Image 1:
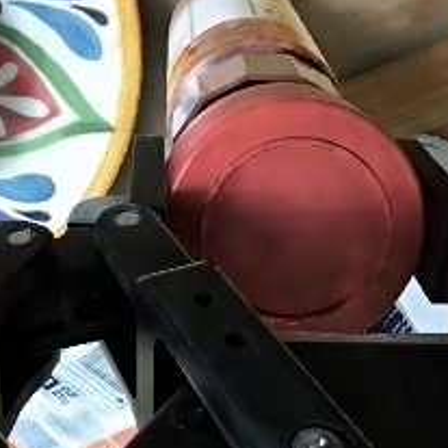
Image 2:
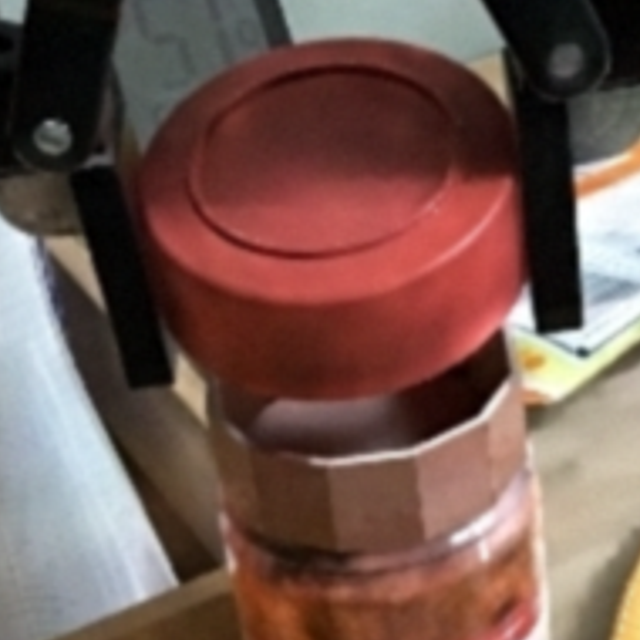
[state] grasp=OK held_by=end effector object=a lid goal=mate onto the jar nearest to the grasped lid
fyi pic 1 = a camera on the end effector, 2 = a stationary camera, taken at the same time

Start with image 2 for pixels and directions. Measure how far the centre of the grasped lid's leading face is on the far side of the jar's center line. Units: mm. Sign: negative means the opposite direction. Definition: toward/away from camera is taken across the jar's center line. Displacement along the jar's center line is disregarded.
0.7
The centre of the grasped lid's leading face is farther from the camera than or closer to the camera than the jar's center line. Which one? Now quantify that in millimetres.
farther, 0.7 mm
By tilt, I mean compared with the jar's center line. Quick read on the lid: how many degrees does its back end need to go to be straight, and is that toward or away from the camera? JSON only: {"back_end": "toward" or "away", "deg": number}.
{"back_end": "away", "deg": 14}
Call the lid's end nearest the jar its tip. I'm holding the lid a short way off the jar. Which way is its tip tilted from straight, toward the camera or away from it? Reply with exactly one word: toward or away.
away
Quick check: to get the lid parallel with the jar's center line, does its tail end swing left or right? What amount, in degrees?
right, 2°
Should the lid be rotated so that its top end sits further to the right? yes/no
yes
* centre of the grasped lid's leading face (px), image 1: (278, 202)
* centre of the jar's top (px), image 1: (266, 162)
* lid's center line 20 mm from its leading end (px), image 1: (296, 231)
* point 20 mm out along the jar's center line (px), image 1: (278, 202)
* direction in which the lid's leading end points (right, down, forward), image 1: [-0.01, -0.17, 0.99]
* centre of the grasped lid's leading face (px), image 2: (343, 260)
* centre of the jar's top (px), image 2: (361, 368)
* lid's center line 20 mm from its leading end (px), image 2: (323, 157)
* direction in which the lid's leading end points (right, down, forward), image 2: [0.10, 0.58, 0.81]
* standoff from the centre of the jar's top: 18.8 mm
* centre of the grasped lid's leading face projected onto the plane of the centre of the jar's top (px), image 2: (359, 366)
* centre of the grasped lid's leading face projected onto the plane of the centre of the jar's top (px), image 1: (267, 165)
